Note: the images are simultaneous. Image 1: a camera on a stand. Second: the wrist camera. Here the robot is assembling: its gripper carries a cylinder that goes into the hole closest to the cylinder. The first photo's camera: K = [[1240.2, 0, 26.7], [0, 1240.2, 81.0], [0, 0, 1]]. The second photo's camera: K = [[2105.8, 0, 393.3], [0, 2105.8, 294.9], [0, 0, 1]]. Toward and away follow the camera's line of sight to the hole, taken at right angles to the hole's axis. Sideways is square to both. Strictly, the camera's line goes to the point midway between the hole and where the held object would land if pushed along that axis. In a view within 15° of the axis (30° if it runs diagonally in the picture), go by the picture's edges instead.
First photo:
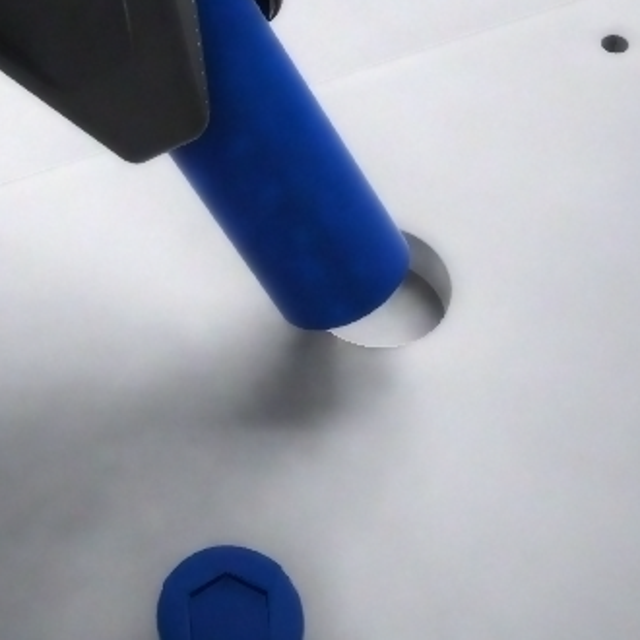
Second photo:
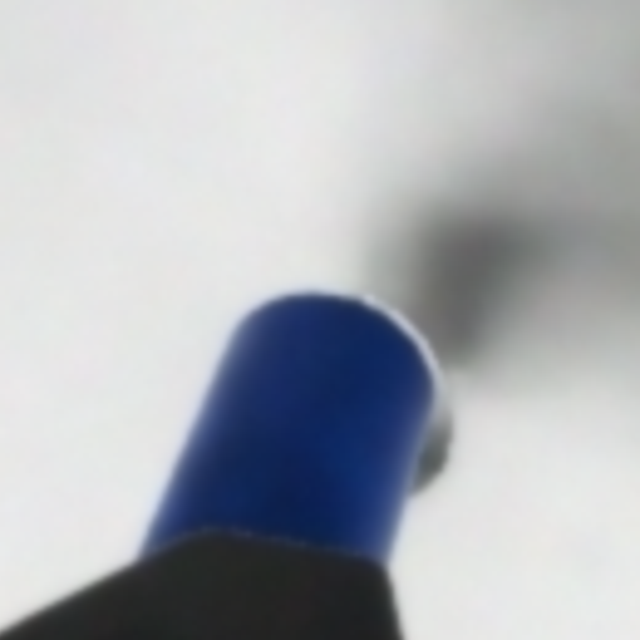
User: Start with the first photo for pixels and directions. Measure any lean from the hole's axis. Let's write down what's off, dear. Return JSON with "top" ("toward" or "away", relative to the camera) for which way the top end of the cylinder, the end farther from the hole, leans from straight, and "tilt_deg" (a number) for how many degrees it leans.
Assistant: {"top": "away", "tilt_deg": 13}
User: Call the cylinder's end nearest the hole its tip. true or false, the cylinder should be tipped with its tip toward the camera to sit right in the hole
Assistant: false
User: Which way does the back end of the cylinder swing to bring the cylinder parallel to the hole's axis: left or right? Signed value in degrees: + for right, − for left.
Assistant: 28
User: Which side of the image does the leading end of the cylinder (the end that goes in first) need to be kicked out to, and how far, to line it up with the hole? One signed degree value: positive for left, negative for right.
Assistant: 28°
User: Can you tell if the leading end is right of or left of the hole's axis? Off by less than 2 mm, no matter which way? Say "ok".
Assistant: left
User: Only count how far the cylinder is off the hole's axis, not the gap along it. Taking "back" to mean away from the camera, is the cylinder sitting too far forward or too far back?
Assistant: too far forward
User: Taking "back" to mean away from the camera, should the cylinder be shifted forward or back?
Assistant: back
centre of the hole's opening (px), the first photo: (375, 283)
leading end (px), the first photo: (344, 278)
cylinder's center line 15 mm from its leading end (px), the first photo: (278, 181)
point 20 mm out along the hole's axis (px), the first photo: (380, 177)
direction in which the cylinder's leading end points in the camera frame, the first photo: [0.55, 0.75, 0.36]
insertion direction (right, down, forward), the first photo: [0.17, 0.68, 0.71]
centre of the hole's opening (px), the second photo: (362, 398)
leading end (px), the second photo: (328, 379)
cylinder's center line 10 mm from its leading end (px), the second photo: (299, 462)
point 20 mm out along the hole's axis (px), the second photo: (189, 482)
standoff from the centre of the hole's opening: 9.2 mm
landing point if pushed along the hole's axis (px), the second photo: (404, 344)
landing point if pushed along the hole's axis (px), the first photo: (343, 324)
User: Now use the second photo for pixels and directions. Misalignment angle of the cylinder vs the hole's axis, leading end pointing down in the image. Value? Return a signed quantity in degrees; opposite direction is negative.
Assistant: -26
